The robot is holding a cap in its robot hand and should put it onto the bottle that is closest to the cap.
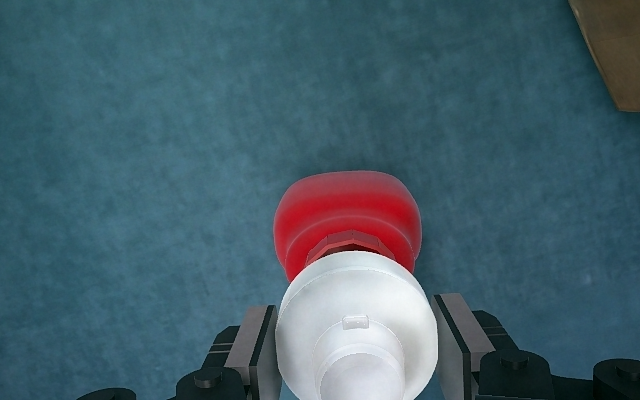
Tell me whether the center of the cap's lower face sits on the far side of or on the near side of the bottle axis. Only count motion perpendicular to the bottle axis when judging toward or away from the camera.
near side
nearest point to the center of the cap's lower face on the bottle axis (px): (355,343)
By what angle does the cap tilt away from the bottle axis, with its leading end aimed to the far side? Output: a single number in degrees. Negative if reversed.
-0.3
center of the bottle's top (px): (351,289)
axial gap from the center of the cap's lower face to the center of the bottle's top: 43.2 mm
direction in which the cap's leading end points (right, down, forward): [0.02, -0.21, 0.98]
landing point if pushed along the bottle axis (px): (350,272)
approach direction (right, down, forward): [0.03, -0.20, 0.98]
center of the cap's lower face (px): (354,322)
